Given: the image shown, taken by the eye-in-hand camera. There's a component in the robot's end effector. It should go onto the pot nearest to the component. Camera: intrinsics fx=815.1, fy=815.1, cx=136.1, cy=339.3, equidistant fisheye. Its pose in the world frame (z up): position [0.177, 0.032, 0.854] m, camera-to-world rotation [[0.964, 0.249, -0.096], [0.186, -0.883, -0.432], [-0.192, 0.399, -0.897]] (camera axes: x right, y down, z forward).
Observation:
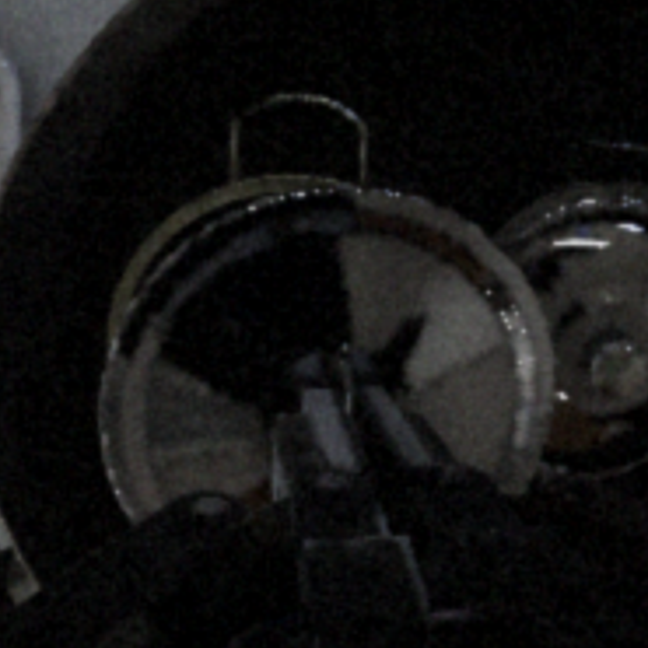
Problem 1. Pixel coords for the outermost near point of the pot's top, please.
(284, 173)

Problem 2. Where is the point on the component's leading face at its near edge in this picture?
(333, 183)

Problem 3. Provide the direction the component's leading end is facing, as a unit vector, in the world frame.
[-0.13, -0.09, -0.99]

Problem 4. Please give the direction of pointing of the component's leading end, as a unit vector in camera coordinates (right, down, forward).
[0.05, -0.34, 0.94]

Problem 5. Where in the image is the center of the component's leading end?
(335, 418)

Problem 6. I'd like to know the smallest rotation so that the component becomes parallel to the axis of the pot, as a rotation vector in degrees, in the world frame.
[5, -7, 0]

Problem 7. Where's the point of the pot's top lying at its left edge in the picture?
(106, 360)

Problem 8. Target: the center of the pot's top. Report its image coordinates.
(289, 360)

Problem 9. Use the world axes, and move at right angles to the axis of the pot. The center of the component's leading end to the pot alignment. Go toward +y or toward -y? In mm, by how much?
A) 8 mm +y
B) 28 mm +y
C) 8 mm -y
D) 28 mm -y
C

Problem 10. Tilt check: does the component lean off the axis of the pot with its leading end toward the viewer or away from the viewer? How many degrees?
3° away

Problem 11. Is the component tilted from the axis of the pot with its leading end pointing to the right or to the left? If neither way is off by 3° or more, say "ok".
left

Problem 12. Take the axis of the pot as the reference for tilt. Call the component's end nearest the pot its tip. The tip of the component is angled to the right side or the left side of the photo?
It is angled to the left side.

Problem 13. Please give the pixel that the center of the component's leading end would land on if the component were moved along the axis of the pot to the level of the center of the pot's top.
(331, 341)

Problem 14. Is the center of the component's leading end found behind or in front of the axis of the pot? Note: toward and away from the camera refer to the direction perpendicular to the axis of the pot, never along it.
in front

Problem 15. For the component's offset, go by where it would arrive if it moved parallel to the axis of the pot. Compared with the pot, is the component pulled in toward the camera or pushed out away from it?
Pulled in

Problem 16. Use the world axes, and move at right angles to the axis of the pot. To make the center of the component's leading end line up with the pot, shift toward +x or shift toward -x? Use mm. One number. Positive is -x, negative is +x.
+9

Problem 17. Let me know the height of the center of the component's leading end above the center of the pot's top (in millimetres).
41

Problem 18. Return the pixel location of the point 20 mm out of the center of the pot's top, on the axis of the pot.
(287, 395)
